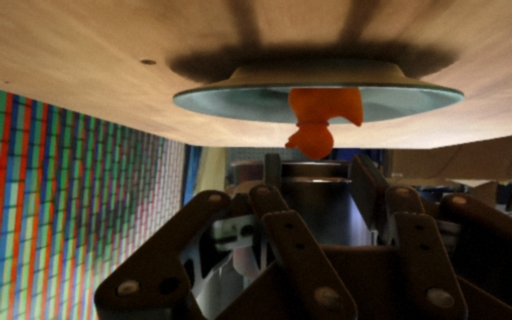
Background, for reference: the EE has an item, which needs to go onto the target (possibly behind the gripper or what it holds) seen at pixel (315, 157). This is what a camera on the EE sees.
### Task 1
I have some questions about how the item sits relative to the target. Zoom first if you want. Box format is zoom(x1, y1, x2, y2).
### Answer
zoom(150, 40, 390, 280)
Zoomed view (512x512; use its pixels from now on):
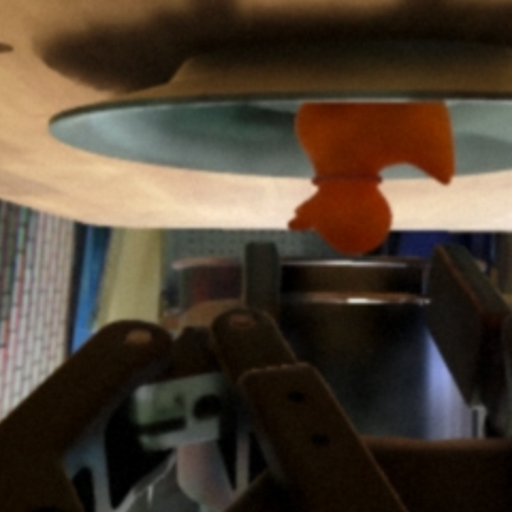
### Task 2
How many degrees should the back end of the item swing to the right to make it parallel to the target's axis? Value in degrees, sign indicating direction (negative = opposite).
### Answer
-1
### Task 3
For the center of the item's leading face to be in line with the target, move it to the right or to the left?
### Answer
right
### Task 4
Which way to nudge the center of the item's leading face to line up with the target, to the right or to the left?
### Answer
right
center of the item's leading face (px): [324, 262]
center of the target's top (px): [353, 251]
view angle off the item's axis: 87 degrees
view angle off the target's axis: 87 degrees
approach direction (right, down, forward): [0.02, -1.00, 0.04]
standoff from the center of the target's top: 3.7 mm
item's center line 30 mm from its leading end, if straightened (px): [323, 358]
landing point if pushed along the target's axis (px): [324, 250]
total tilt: 1 degree
